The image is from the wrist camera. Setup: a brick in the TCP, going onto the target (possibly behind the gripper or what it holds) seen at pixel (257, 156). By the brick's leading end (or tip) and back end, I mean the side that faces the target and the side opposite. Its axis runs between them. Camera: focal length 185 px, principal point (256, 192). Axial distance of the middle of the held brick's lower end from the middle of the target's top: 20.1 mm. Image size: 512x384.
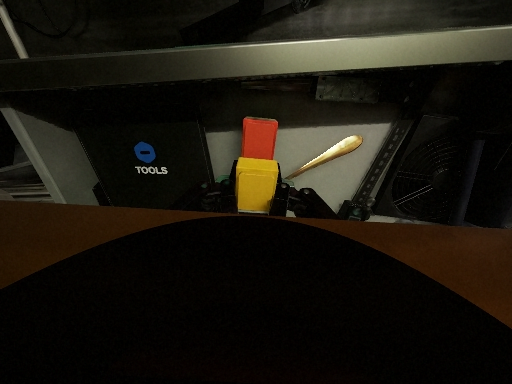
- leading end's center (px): (254, 190)
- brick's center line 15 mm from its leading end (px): (254, 200)
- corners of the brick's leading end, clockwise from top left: (238, 156), (277, 160), (267, 217), (236, 215)
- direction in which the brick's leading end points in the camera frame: [0.03, -0.55, 0.83]
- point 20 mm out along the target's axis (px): (256, 161)
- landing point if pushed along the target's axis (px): (255, 182)
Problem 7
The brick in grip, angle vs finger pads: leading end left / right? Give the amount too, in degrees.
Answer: right, 0.7°
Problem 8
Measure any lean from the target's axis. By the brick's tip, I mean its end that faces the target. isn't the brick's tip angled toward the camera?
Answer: yes
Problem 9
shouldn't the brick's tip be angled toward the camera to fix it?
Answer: no
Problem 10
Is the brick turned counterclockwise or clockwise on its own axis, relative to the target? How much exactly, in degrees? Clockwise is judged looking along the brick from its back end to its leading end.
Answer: counterclockwise, 0.4°
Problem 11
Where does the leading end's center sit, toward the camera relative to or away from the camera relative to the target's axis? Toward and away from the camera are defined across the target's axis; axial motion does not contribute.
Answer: away
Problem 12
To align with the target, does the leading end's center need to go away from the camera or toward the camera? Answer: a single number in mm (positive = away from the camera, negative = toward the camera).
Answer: -27
